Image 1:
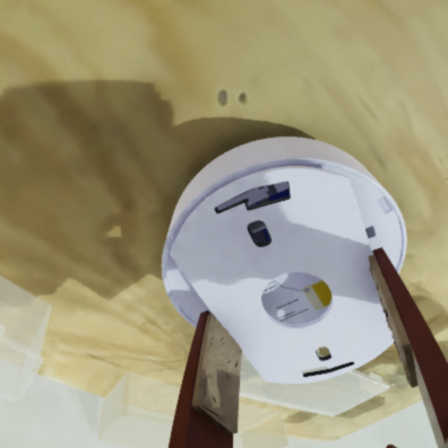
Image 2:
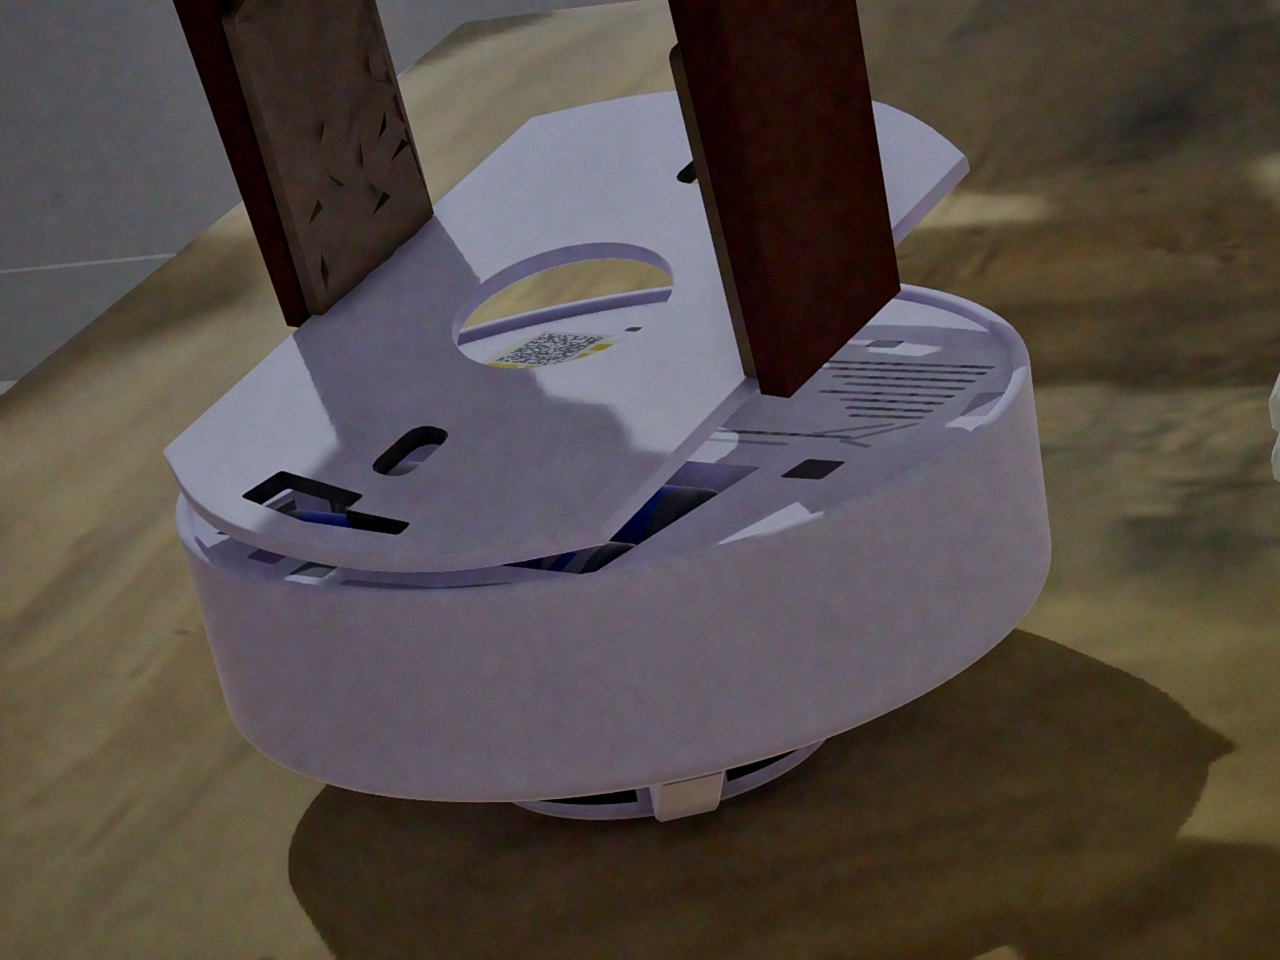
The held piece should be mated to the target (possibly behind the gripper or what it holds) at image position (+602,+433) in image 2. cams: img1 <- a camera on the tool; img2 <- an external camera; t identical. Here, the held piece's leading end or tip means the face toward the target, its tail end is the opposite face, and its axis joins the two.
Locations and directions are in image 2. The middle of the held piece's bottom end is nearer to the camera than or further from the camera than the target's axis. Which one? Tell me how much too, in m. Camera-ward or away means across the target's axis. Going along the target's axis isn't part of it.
0.000 m

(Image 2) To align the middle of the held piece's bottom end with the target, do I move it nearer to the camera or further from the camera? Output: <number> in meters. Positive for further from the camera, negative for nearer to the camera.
0.000

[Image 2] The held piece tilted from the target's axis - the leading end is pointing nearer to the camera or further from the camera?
Further
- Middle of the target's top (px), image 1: (289, 274)
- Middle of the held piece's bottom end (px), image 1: (295, 299)
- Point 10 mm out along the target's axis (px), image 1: (293, 292)
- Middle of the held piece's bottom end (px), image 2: (572, 319)
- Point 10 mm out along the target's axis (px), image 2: (585, 350)
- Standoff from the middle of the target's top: 0.014 m
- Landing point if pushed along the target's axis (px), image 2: (595, 436)
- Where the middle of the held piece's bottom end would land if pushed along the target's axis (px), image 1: (289, 272)
